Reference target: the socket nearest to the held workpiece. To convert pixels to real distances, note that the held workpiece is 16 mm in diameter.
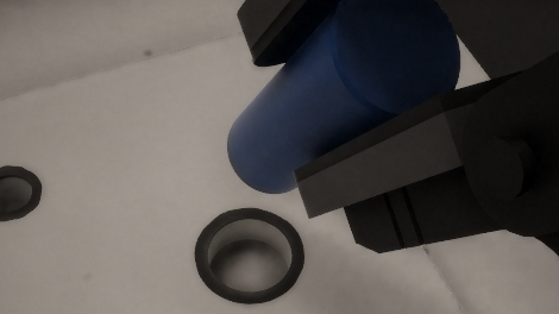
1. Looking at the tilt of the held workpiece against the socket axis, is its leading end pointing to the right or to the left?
Left
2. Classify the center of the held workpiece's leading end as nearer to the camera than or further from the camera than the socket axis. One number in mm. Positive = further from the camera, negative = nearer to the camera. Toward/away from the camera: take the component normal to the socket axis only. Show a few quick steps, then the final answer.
Leading end at (271, 149), socket at (250, 253)
Gap along the axis ≈ 23.3 mm
Pushed straight in, it lands at (265, 218)
Its miss has a component of 36.9 px further from the camera
Scale that way ≈ 4.29 px/mm
Offset = 36.9 / 4.29 = 8.6 mm
Answer: 8.6
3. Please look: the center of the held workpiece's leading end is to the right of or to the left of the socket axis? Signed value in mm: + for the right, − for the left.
2.4
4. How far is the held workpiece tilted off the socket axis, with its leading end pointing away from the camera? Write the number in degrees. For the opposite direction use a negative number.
22
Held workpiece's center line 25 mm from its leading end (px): (320, 110)
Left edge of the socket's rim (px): (207, 250)
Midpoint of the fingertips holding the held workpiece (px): (356, 88)
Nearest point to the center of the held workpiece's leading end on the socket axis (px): (253, 189)
